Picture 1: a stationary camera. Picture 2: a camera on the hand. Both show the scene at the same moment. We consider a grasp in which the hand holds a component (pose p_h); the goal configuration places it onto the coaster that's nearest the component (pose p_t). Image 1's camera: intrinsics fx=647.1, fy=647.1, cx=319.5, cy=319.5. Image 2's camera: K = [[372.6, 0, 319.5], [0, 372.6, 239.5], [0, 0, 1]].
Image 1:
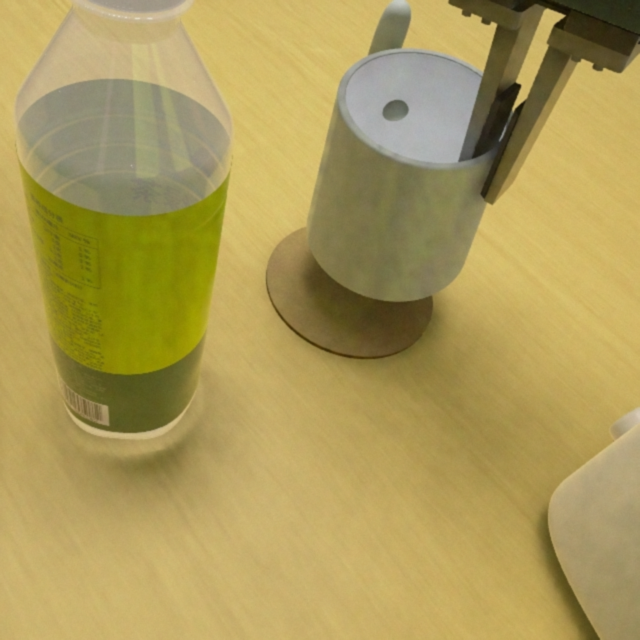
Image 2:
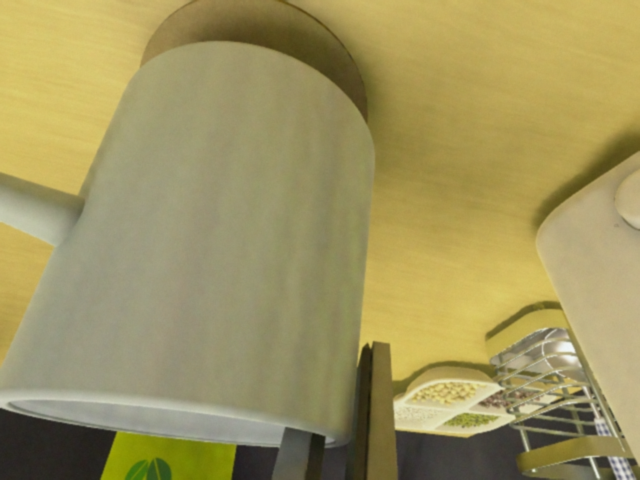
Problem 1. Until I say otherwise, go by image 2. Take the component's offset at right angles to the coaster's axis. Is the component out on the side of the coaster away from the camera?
No
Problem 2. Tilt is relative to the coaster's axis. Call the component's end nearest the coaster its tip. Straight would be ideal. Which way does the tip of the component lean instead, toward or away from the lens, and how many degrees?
Toward the lens, 8°
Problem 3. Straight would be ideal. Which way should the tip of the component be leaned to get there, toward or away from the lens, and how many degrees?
Away from the lens, 8°
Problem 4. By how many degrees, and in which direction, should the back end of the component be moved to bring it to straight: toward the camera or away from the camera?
8°, toward the camera
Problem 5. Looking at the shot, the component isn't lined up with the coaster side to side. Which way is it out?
Right
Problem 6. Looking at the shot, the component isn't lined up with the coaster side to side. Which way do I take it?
Left
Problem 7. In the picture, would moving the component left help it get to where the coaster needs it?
Yes
